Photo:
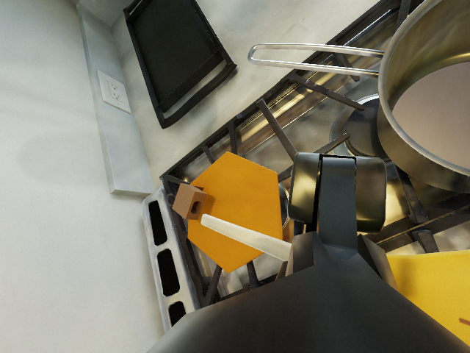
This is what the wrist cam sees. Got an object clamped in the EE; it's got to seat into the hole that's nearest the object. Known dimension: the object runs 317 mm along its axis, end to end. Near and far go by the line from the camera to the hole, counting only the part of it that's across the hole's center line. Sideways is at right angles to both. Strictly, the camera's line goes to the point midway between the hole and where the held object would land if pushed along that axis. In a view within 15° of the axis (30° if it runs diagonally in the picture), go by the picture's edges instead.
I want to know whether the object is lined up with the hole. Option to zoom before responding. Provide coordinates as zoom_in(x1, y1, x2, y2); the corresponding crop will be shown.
zoom_in(160, 160, 260, 260)
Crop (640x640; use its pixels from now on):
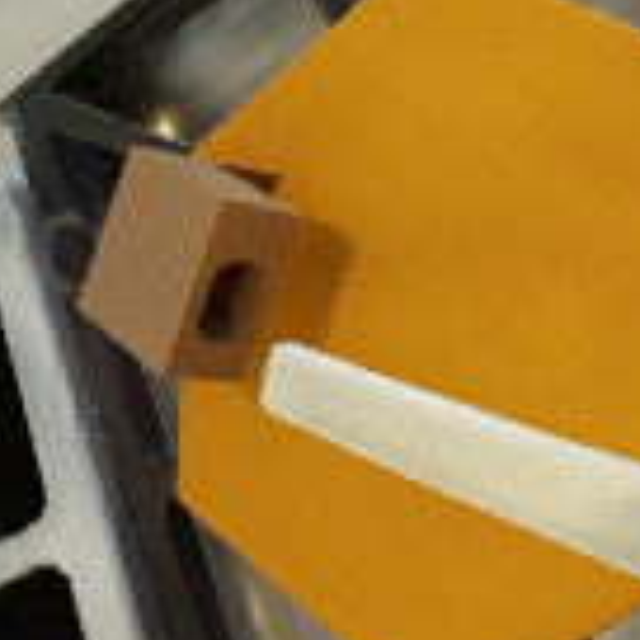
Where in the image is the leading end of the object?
(275, 375)
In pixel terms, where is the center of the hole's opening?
(230, 301)
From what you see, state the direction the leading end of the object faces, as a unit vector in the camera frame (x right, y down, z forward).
[-0.63, -0.04, 0.78]
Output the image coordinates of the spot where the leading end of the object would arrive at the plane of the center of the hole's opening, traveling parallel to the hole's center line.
(209, 326)
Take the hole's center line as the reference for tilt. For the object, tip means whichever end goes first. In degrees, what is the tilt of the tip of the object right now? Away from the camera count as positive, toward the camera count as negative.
+11°
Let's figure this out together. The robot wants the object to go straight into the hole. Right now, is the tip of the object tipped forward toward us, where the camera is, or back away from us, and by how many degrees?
Back away from us, 11 degrees.
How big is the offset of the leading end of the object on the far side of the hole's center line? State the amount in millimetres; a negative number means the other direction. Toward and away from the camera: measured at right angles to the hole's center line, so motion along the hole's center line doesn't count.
-1
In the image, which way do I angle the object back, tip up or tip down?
Tip up
